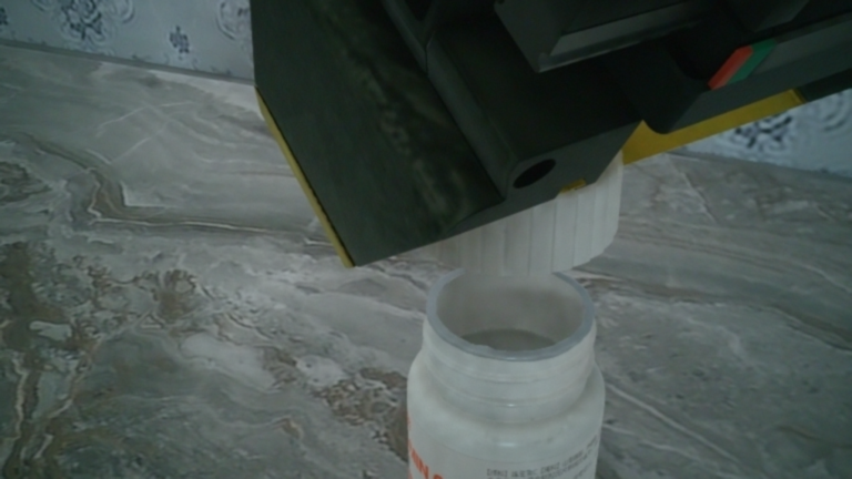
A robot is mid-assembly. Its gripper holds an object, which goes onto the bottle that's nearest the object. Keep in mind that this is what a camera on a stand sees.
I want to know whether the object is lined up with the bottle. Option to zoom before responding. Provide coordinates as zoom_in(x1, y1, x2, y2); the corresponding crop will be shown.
zoom_in(370, 160, 680, 470)
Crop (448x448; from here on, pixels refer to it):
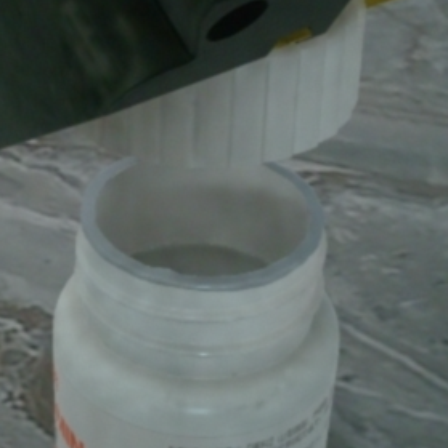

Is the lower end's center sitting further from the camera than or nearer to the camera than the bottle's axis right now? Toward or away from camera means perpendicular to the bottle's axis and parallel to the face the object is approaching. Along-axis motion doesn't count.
Nearer

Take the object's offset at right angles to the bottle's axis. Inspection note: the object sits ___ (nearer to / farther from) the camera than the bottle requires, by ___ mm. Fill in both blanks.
Nearer to, 3.4 mm

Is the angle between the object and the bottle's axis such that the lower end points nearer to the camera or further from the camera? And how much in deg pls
Further, 0.7°

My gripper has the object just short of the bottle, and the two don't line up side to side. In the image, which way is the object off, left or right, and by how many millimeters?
Left, 0.9 mm
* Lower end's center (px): [201, 82]
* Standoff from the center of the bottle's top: 23.3 mm
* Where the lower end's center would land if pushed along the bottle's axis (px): [194, 222]
